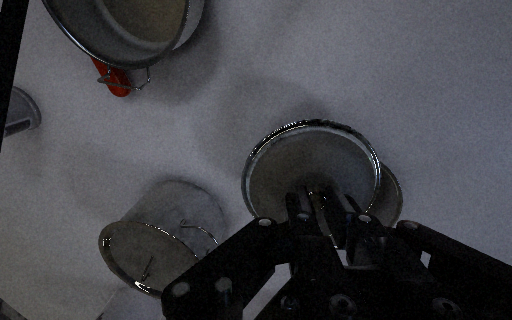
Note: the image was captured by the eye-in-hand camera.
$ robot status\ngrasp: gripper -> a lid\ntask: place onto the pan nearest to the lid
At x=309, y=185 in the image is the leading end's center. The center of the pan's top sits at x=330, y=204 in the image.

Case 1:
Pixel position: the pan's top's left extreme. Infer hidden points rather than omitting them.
x=267, y=200

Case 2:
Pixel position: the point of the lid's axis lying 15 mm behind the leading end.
x=313, y=197

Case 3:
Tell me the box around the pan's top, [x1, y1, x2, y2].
[267, 146, 402, 249]

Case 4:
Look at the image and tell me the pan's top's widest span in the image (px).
135 px

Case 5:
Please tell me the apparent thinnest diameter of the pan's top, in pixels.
103 px

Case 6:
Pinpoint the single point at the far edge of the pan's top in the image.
x=328, y=249

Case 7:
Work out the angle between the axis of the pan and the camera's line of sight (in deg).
39°

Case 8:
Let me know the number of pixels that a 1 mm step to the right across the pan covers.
1.4

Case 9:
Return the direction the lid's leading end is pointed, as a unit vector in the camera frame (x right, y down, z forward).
[0.02, -0.43, 0.90]

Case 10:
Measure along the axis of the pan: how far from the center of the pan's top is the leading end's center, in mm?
13.2 mm

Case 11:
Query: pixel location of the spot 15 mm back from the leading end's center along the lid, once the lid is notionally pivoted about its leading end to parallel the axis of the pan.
x=308, y=199

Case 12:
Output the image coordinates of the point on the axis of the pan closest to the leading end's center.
x=331, y=215

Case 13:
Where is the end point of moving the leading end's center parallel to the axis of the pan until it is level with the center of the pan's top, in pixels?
x=310, y=175

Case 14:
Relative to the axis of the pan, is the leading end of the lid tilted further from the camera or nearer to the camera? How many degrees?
further, 5°

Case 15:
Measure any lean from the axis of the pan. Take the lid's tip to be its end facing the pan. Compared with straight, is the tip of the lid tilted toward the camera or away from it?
The tip is tilted 5° away from the camera.

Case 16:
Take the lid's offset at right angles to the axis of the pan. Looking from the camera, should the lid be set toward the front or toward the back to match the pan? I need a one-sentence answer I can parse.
It should be set toward the back.

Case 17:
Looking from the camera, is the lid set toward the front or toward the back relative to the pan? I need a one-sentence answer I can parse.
It is set toward the front.

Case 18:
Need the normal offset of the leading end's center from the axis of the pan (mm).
30.0 mm
